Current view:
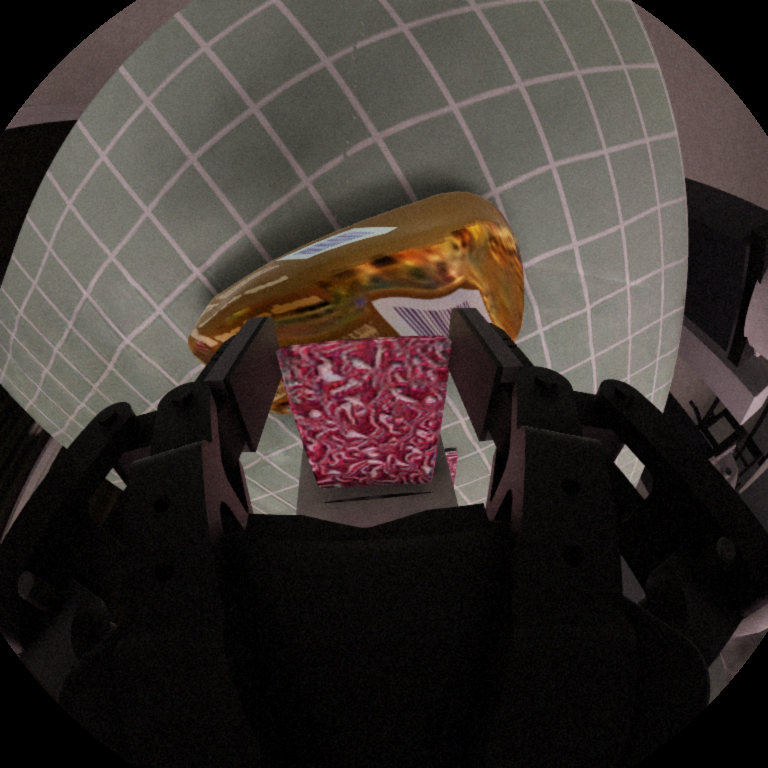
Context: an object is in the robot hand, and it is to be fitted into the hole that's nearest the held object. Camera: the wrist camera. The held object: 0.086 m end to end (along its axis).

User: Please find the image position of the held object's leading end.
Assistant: (375, 486)
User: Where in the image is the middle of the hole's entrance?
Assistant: (377, 497)
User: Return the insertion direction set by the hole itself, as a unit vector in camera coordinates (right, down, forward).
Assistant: [0.08, 0.76, 0.65]
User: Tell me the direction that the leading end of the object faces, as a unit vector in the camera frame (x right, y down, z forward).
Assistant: [0.03, 0.75, 0.66]
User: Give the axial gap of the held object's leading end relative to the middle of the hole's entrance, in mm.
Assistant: 11.3
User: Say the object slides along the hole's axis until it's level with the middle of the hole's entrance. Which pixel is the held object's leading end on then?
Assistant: (377, 497)
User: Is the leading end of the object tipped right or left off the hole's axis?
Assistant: Left
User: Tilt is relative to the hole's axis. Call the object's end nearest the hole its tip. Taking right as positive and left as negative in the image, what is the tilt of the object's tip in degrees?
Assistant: -3°
